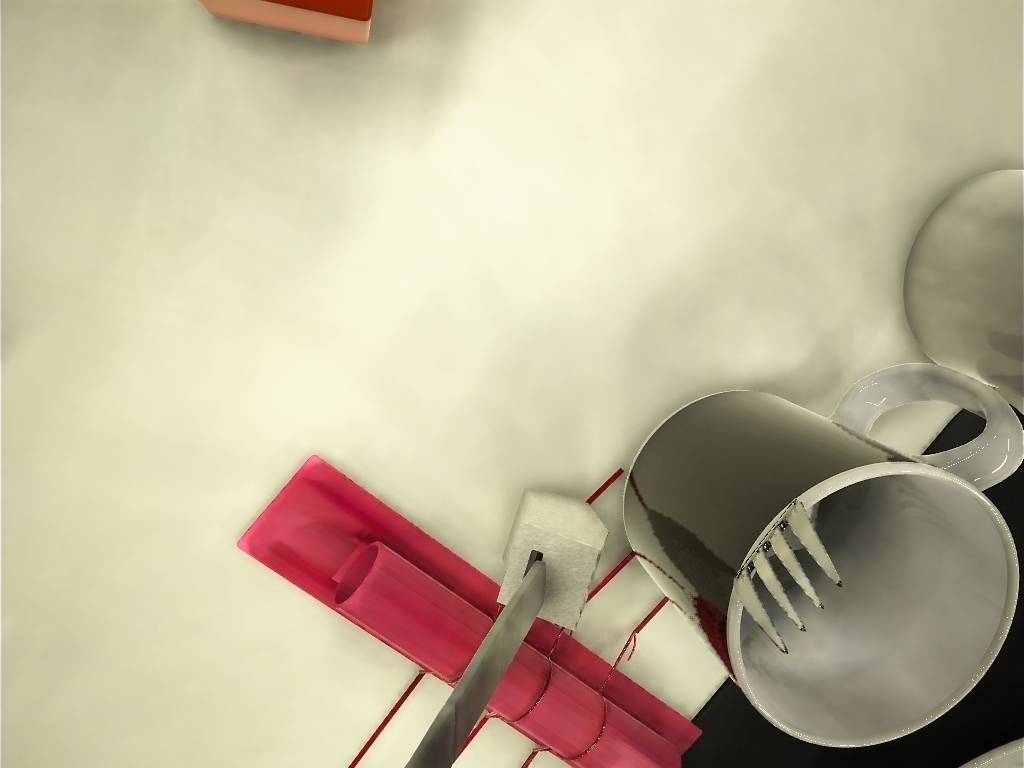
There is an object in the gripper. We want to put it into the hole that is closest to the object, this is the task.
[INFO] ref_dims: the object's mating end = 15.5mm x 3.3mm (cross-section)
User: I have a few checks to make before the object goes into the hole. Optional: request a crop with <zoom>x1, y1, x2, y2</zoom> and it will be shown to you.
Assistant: <zoom>450, 520, 590, 660</zoom>
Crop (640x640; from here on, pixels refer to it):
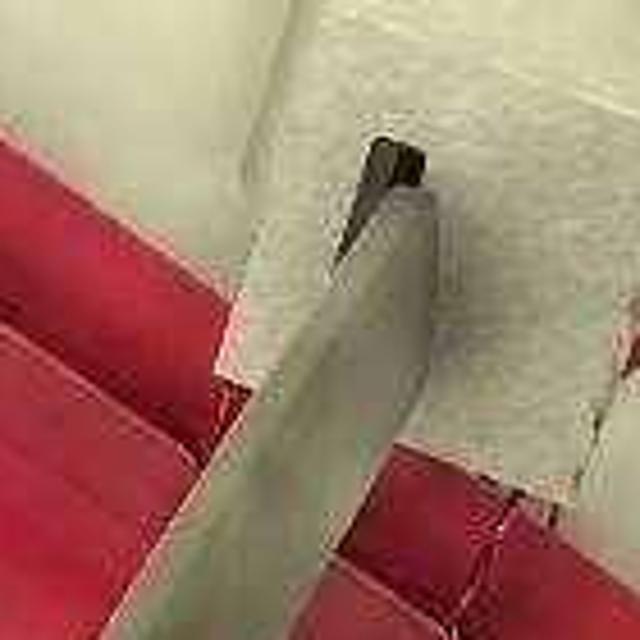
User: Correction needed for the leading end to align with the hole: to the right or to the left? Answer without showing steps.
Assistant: Left
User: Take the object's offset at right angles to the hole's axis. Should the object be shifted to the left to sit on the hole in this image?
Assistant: Yes
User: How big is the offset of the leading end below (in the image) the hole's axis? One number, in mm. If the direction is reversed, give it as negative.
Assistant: 1.7
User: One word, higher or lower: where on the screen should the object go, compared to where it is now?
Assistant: higher
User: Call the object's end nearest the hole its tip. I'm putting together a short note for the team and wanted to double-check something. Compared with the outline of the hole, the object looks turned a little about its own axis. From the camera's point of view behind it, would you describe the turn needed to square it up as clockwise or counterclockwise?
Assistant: Clockwise
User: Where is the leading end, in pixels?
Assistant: [415, 277]
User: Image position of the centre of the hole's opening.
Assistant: [368, 249]
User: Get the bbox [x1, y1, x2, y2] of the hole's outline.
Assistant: [308, 132, 429, 365]
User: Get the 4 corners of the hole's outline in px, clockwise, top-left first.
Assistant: [374, 132], [429, 152], [363, 365], [308, 344]
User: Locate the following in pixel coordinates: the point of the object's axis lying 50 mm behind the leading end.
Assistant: [277, 513]
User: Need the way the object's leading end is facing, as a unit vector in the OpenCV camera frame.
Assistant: [0.20, -0.06, 0.98]
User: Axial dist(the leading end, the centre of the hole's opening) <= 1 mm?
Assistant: Yes
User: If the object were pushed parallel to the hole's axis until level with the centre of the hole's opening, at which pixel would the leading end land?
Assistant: [416, 275]
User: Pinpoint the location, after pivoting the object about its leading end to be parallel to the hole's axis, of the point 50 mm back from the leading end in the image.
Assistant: [267, 515]
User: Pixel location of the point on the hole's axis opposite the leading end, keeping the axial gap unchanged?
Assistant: [367, 250]
